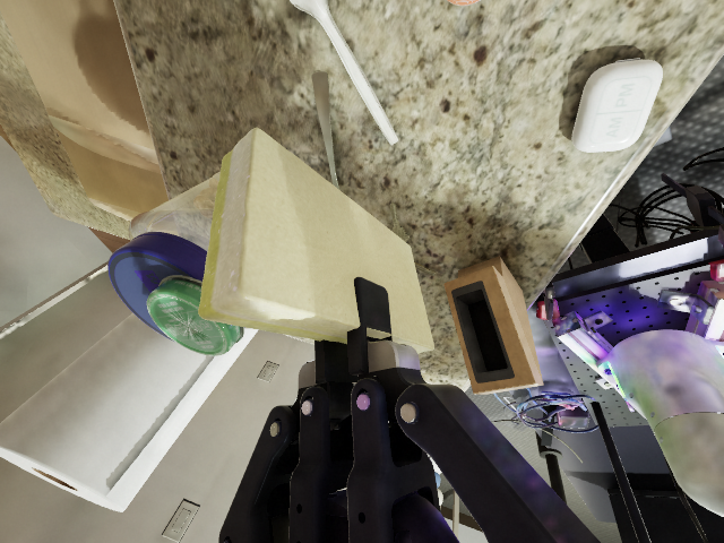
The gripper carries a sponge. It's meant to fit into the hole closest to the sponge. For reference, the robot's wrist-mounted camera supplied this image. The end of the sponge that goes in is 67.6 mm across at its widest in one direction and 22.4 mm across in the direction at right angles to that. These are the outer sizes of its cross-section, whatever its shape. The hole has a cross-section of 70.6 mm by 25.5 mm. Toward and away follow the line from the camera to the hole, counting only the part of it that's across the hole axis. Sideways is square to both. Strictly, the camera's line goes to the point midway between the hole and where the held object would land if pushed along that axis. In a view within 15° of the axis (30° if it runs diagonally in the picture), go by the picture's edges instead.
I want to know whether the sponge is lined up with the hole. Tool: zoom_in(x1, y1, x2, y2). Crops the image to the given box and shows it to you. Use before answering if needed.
zoom_in(140, 30, 560, 450)
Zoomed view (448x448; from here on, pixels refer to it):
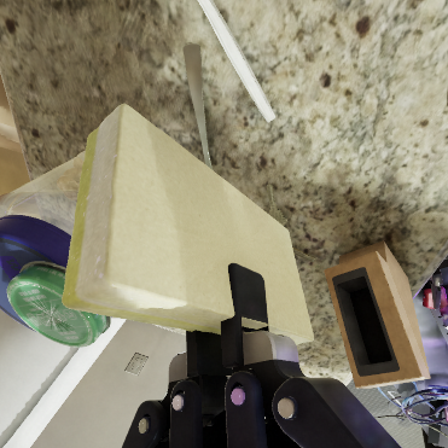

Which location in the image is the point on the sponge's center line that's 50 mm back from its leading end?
[229, 259]

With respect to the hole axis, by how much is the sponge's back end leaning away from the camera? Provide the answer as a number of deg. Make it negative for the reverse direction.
1

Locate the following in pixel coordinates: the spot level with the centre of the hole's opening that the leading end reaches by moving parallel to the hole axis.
[352, 319]

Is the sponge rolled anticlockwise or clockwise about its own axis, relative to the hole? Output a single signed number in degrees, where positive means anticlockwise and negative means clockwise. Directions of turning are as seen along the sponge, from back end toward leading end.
1

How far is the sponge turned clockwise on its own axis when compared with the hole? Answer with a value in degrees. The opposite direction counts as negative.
-1

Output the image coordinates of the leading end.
[284, 286]

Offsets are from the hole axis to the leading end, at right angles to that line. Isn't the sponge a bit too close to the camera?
No

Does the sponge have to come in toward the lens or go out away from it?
in

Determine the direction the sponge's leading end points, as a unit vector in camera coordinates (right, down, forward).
[0.60, 0.32, 0.73]

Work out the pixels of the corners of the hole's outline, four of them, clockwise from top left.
[336, 284], [364, 275], [392, 360], [359, 366]

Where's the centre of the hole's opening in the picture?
[362, 319]
